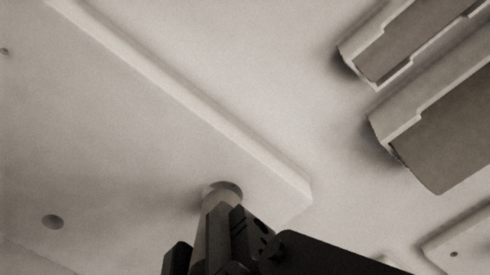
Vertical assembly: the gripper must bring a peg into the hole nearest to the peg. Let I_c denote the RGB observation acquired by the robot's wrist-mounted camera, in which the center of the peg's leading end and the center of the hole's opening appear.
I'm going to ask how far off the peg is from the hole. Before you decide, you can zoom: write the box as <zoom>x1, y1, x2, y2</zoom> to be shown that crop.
<zoom>170, 150, 270, 250</zoom>
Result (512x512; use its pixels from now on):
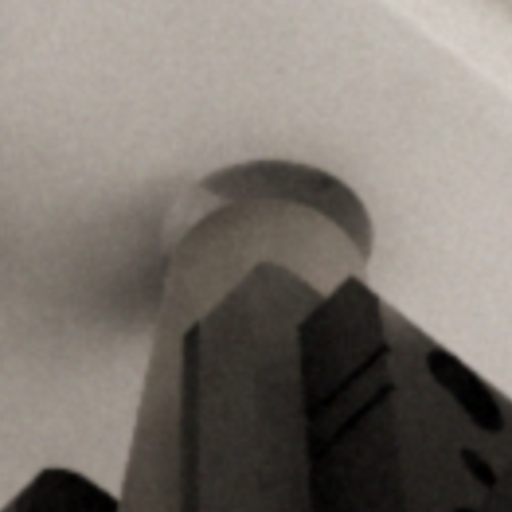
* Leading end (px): x=267, y=287
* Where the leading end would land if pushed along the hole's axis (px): x=267, y=243

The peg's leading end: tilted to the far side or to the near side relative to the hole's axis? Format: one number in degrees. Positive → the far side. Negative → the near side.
16

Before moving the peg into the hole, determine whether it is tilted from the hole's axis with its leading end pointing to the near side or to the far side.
Far side
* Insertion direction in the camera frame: [-0.04, -0.58, 0.81]
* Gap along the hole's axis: 5.1 mm
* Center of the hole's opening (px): x=267, y=240
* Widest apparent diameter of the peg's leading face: 203 px
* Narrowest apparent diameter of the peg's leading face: 180 px
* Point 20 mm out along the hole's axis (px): x=269, y=425
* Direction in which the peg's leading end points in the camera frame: [0.02, -0.34, 0.94]
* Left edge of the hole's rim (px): x=163, y=242
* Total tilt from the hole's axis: 16°
